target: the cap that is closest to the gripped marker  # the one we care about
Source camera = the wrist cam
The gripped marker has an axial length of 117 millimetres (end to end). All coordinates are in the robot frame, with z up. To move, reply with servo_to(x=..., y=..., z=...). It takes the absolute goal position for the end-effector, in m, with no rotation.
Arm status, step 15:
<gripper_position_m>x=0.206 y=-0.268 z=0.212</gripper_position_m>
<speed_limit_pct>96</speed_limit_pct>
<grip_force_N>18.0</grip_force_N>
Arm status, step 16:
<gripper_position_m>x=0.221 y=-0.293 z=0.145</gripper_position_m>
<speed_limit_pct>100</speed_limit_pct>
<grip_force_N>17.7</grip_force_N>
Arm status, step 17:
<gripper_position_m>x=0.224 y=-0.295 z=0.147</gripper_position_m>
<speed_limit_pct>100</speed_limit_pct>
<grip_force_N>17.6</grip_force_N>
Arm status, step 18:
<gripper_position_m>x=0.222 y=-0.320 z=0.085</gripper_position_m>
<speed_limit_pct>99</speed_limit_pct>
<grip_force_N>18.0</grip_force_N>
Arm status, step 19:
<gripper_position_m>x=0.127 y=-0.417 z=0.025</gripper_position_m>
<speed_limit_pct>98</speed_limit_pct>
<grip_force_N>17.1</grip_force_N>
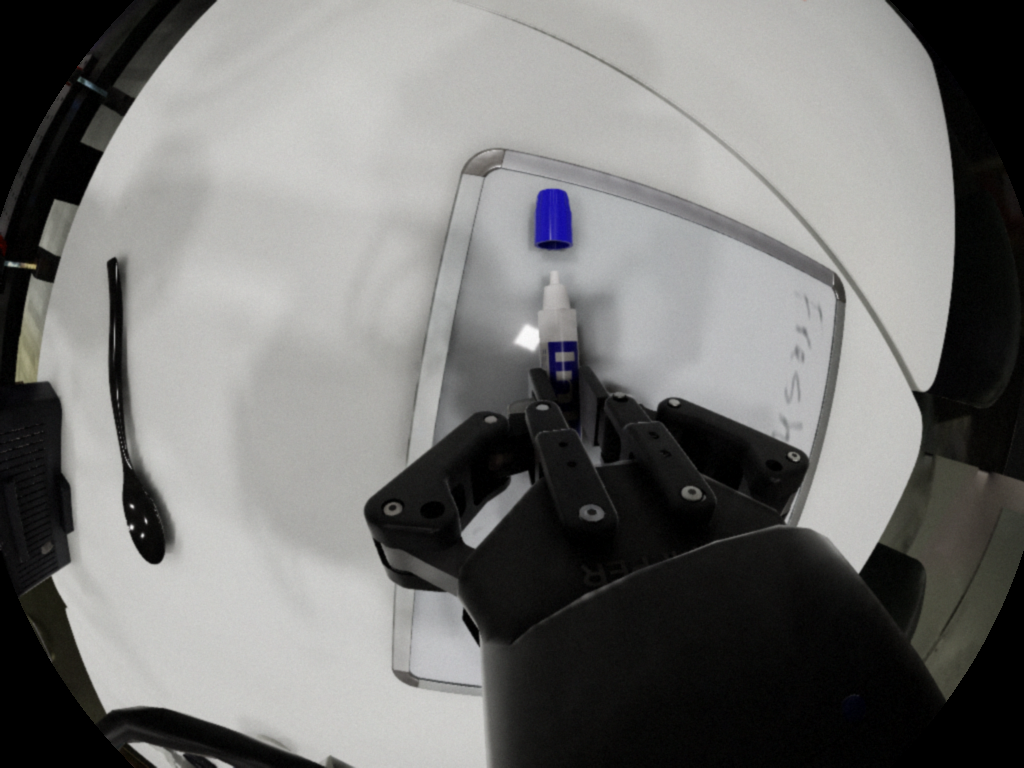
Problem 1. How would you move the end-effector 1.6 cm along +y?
servo_to(x=0.127, y=-0.401, z=0.025)

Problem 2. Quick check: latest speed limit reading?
98%
